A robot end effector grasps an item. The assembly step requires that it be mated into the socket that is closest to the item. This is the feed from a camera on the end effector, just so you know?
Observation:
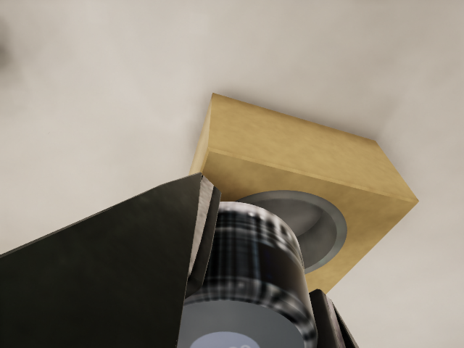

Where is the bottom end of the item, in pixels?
(227, 260)
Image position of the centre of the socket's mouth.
(274, 242)
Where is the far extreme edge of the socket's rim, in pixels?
(274, 275)
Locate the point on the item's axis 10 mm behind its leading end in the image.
(226, 298)
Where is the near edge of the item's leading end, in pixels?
(218, 199)
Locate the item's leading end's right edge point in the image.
(300, 255)
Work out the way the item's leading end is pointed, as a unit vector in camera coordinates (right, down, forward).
[0.00, -0.47, 0.88]
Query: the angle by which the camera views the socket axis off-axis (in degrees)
53°
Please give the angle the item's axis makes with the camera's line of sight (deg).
45°
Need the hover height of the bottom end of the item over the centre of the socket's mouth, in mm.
11.6 mm
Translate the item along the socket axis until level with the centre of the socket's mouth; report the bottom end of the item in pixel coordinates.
(227, 220)
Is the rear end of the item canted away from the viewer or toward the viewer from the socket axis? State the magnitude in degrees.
toward, 11°
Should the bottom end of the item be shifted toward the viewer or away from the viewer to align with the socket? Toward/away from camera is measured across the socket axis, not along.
away
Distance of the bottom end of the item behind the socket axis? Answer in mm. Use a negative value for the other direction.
-10.1
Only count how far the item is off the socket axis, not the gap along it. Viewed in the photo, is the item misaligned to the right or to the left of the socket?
Left
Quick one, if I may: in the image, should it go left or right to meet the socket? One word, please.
right
